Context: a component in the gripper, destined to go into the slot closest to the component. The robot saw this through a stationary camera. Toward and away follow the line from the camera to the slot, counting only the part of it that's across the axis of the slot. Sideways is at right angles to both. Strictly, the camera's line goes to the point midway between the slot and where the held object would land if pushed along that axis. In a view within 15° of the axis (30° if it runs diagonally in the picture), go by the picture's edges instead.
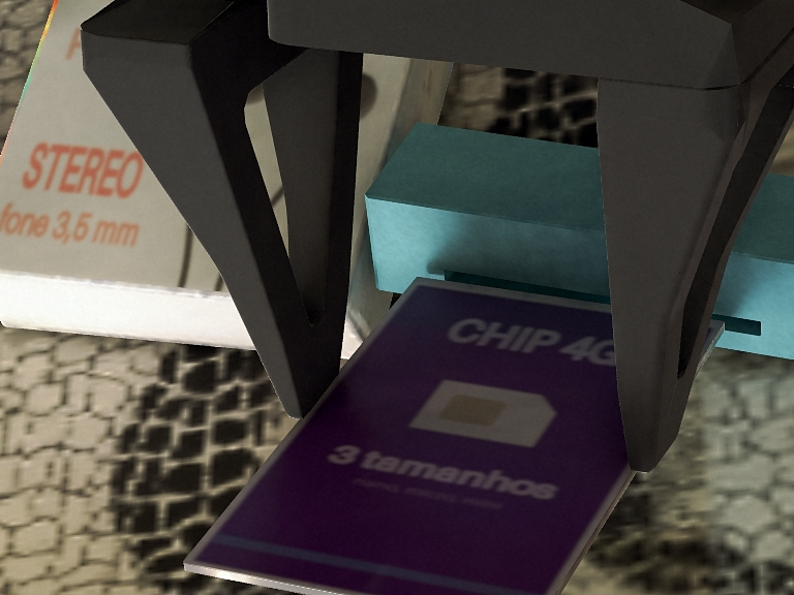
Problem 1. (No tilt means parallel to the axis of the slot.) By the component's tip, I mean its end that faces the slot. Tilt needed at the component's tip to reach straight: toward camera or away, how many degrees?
Toward, 6°

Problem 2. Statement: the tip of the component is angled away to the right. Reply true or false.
true

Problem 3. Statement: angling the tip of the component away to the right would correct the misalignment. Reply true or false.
false

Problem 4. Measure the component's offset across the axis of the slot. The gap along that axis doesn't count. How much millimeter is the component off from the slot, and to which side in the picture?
5 mm to the left
